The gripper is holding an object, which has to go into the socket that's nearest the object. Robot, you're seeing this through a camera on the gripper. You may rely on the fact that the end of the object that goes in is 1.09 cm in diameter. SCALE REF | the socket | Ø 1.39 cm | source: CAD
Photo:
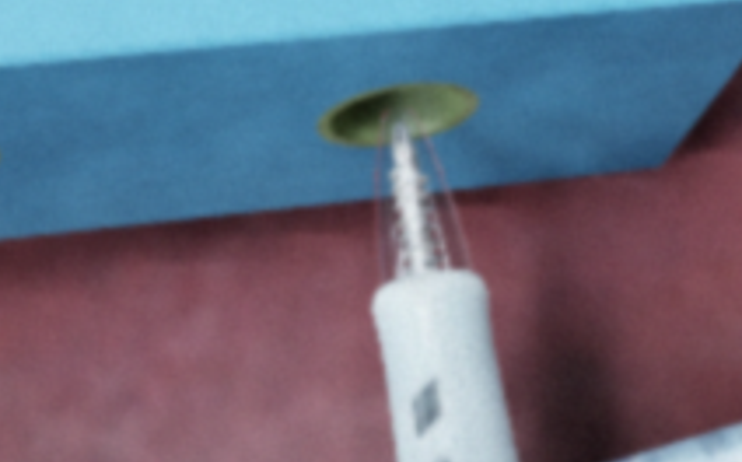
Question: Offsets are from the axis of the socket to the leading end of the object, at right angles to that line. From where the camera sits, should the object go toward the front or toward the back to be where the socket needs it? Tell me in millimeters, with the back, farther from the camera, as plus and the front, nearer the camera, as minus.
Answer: +4.6 mm
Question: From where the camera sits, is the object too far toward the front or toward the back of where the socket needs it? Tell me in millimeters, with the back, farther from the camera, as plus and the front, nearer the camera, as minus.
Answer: -4.6 mm
